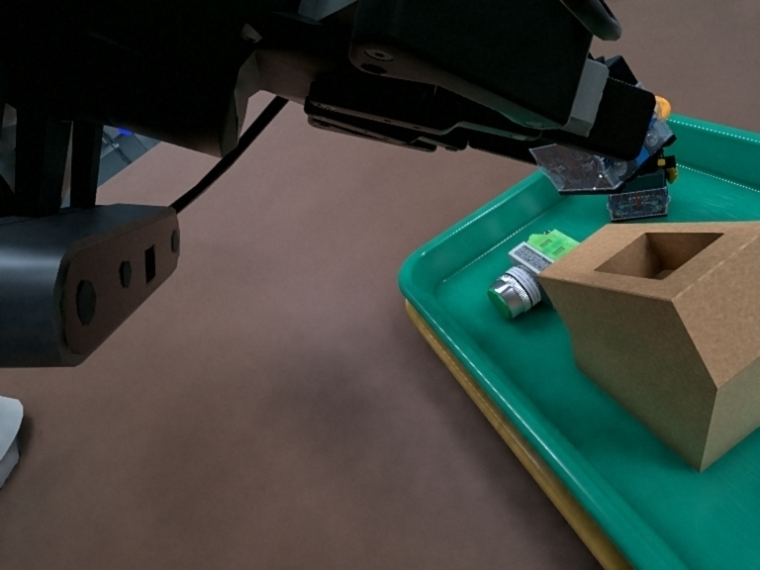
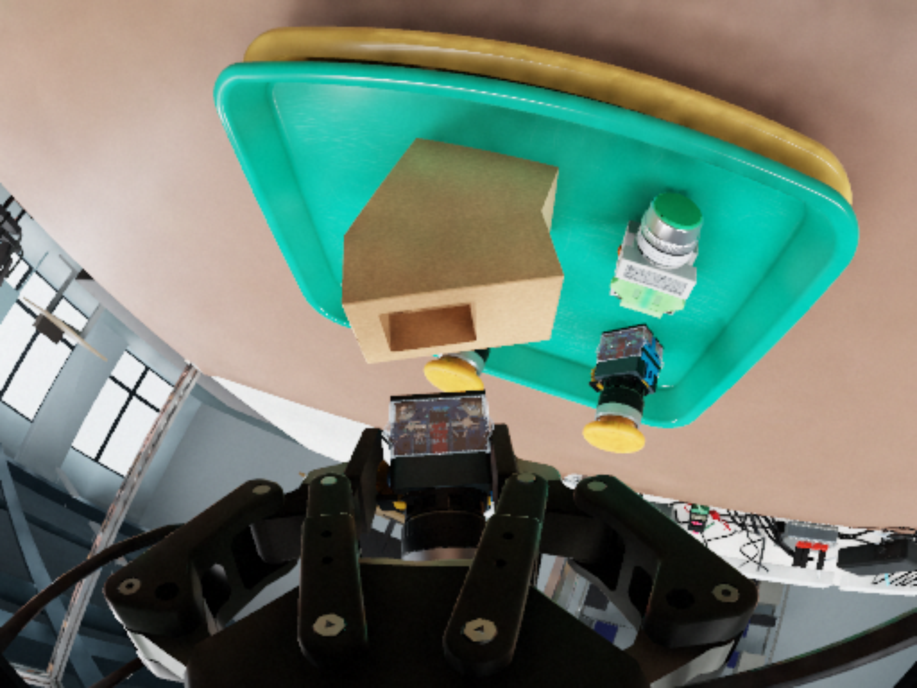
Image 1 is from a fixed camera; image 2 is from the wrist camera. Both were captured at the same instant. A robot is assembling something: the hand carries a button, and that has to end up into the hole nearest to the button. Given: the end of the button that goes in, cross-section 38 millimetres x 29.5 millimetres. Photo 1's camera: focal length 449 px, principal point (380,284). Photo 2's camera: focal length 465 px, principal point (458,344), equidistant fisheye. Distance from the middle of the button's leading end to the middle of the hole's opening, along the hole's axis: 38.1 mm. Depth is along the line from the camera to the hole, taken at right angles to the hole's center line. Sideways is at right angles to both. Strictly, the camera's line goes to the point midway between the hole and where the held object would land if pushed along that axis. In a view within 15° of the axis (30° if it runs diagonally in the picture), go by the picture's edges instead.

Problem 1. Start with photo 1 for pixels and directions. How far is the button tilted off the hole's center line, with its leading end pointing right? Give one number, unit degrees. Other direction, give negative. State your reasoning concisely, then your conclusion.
Leading end at (613,170)
10 mm back along its center line: (600,149)
If it were straight, that would be at (602,147)
The difference has a component of 2.7 px left
At about 3.02 px/mm, that's 2.7 / 3.02 = 0.9 mm
Its back end leans asin(0.9 / 10) = 5° that way, so its leading end points right
=> 5

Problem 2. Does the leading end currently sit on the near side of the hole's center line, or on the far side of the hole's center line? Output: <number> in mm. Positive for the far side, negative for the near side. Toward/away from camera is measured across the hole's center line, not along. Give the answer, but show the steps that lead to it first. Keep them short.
Photo 1: leading end at (613,170), hole at (652,253)
Photo 2: leading end at (440,413), hole at (430,328)
Let g be the gap along the axis, d the offset away from photo 1's camera, and s the offset to the right in photo 1
s ≈ 1.3 mm
In photo 1 it looks 35.1 mm out along the axis: 0.91 g + 0.41 d = 35.1
In photo 2 it looks 0.0 mm across the axis (right is positive): 0.84 d - 0.55 s = 0.0
Solving: g = 38.2 mm, d = 0.9 mm
=> 0.9

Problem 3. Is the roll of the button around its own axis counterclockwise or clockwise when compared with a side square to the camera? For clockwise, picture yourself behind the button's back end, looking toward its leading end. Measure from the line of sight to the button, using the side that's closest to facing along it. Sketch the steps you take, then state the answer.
Across its leading end, its midline runs from (587,195) to (640,145)
Square to the camera, that would run from (578,191) to (651,146)
So it's rolled about 33° counterclockwise
=> counterclockwise

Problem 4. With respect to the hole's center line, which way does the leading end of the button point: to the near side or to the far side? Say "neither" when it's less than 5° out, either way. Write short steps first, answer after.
If it were straight, the button would be seen about 76° from end-on
It's seen about 68° from end-on
Its back end leans 76 - 68 = 8° to the near side, so its leading end points to the far side
=> far side

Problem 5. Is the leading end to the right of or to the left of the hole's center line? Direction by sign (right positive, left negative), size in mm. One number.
1.3

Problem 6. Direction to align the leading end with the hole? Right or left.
left
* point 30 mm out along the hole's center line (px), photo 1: (619,190)
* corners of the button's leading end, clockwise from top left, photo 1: (560,195), (609,150), (677,139), (619,194)
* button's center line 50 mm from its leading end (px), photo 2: (446,539)
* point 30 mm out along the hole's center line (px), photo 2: (437,392)
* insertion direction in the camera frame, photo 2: [-0.13, -0.85, 0.52]
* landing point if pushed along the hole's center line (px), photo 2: (430,330)
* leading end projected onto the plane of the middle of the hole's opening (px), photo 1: (655,251)

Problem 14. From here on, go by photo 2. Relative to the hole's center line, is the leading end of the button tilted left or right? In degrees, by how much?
right, 4°
